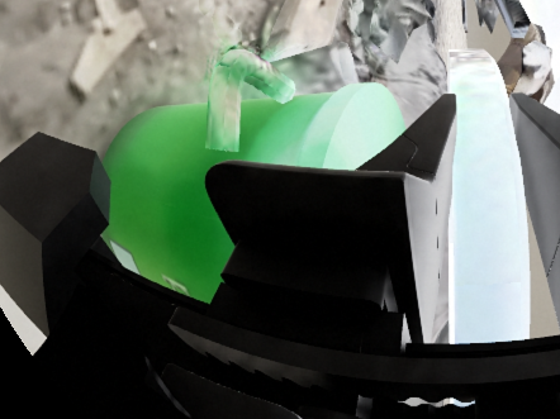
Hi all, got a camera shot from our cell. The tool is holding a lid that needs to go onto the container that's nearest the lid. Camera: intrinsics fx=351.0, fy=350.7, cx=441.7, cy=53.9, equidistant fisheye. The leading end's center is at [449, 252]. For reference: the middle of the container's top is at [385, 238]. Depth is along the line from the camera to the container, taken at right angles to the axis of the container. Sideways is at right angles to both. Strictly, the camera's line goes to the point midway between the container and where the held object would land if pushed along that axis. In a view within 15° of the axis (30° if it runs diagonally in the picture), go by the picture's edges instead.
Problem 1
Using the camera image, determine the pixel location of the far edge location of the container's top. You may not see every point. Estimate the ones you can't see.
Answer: [415, 241]
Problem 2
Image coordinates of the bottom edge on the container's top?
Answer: [381, 381]
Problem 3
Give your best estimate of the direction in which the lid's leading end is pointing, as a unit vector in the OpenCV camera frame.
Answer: [-1.00, 0.01, 0.01]
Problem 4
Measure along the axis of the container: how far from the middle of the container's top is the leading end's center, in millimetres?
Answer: 43.1 mm
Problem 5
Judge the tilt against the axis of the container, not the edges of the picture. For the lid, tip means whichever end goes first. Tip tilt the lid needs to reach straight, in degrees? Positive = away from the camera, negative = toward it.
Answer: +7°
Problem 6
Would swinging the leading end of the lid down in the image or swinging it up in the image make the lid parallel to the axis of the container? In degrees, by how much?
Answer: Up, 1 degree
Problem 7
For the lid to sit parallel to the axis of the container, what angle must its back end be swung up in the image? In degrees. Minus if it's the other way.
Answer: -1
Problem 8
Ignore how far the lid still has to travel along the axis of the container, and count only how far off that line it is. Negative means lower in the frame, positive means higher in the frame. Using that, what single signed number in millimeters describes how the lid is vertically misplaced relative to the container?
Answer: -7.5 mm
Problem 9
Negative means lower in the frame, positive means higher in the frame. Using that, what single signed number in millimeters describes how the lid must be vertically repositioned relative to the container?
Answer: +7.5 mm
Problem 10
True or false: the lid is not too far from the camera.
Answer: True
